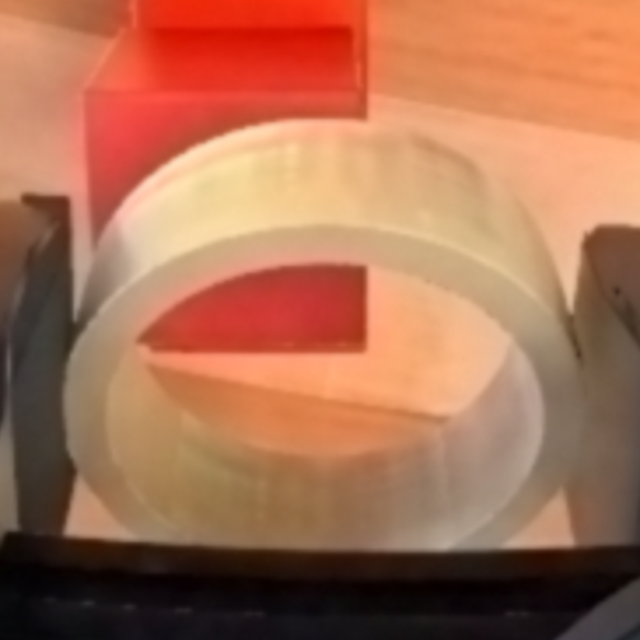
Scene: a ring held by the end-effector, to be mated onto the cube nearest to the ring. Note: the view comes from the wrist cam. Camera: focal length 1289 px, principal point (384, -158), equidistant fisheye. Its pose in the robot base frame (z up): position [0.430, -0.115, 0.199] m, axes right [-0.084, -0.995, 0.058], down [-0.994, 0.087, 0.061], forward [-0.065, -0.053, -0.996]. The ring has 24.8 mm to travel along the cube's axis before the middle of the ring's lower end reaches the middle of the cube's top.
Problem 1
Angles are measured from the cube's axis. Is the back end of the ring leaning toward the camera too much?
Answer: No

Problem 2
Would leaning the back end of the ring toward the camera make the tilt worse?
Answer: No

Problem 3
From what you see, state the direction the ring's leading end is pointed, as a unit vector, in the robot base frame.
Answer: [0.24, -0.03, -0.97]

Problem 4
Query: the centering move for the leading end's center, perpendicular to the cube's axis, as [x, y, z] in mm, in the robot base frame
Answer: [0.5, 9.9, 0.0]

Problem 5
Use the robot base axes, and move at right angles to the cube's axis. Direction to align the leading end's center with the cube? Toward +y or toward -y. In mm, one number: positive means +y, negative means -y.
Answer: 10

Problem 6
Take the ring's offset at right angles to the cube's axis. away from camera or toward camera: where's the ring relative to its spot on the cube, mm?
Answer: toward camera, 1 mm

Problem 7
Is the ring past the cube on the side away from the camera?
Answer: No

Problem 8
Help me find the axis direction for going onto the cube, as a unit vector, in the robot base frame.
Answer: [0.00, 0.00, -1.00]
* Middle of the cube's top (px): (225, 225)
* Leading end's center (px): (323, 319)
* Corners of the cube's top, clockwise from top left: (78, 90), (364, 88), (367, 348), (96, 349)
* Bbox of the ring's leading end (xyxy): [88, 116, 557, 482]
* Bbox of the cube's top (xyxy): [78, 88, 367, 349]
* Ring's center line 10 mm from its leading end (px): (324, 395)
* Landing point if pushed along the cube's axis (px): (320, 221)
